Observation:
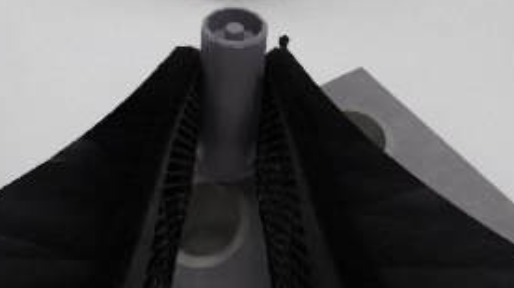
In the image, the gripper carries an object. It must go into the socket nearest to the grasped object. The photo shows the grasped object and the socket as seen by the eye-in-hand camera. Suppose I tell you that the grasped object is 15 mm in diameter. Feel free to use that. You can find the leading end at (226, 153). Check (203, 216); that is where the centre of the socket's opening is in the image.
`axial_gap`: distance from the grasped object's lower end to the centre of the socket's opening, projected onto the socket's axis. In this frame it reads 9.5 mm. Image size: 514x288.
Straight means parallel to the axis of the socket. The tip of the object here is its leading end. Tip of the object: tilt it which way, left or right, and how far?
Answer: 6° to the right

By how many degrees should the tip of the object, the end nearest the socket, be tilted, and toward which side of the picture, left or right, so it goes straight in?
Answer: 6° to the right

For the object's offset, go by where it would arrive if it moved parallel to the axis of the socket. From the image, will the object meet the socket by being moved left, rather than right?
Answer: Yes

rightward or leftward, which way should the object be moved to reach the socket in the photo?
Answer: leftward

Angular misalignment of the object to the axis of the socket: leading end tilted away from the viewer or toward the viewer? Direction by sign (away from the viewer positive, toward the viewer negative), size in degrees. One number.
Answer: -3

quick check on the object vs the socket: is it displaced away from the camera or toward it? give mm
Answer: away from the camera, 8 mm

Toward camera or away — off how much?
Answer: 8 mm away from the camera.

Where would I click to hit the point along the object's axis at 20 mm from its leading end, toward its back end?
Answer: (230, 89)

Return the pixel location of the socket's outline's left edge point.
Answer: (166, 223)

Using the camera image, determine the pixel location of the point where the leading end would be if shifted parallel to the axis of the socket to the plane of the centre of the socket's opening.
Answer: (228, 177)

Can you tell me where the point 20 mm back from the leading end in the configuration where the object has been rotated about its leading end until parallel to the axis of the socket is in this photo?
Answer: (221, 93)

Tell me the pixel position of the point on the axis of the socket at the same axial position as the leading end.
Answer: (200, 192)
